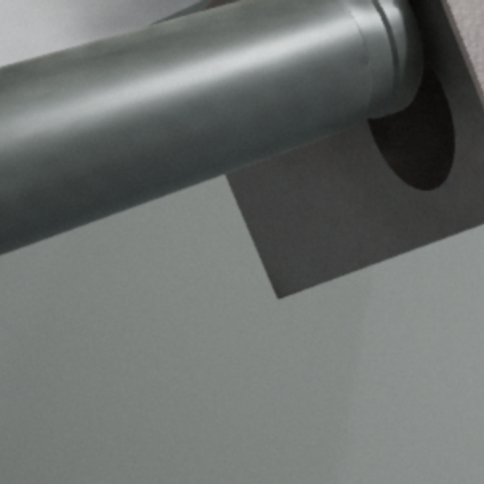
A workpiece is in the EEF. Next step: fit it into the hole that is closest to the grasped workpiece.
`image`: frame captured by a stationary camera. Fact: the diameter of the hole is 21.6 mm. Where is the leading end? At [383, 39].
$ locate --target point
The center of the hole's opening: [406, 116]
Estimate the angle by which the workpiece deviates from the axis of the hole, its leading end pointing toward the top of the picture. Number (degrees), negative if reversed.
1
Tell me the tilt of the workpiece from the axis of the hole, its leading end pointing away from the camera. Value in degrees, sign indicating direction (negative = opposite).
1
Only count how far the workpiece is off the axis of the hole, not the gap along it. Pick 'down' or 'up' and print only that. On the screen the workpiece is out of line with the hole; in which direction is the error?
up
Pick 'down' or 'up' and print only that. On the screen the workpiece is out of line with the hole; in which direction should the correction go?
down
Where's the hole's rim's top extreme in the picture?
[382, 38]
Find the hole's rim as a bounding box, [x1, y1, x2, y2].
[362, 37, 454, 190]
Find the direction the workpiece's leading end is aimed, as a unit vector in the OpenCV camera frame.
[0.81, -0.38, 0.44]
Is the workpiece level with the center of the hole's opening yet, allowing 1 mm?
yes
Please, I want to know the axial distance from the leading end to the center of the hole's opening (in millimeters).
0.3 mm
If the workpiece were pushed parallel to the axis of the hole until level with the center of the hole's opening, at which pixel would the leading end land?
[385, 38]
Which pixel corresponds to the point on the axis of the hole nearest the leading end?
[404, 116]
